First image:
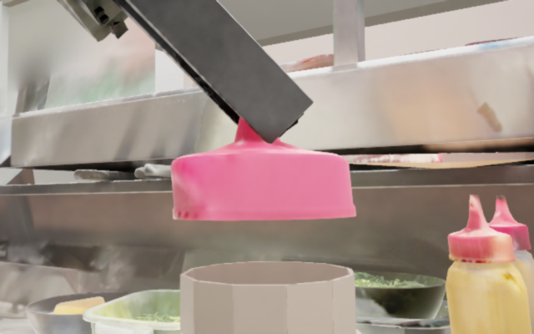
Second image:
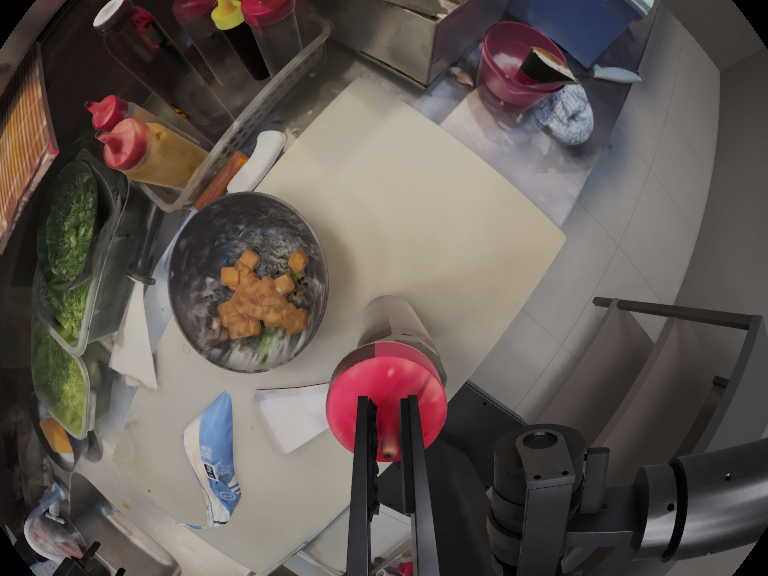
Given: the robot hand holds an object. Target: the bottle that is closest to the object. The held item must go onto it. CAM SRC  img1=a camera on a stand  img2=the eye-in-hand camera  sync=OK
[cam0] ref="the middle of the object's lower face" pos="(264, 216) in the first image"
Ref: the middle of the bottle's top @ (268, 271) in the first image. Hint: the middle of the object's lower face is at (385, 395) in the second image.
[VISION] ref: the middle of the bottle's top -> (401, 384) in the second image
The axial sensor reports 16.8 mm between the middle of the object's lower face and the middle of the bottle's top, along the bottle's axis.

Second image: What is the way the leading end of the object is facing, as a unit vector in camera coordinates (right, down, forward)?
[-0.02, -0.05, 1.00]
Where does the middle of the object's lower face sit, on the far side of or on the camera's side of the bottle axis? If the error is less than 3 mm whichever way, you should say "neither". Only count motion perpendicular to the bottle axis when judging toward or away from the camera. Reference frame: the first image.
far side
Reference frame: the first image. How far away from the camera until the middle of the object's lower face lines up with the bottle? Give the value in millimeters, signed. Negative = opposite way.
-9.9
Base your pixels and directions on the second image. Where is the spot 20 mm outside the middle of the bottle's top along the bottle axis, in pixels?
(404, 397)
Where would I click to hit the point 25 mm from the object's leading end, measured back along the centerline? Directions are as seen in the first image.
(263, 143)
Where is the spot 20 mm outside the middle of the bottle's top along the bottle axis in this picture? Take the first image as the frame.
(267, 208)
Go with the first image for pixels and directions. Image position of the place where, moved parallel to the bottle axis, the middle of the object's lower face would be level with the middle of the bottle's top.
(265, 267)
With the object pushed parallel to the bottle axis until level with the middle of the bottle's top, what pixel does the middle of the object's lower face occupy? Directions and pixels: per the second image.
(384, 385)
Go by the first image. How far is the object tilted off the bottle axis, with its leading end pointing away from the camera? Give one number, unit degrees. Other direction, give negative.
0
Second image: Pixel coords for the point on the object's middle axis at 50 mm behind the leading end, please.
(388, 443)
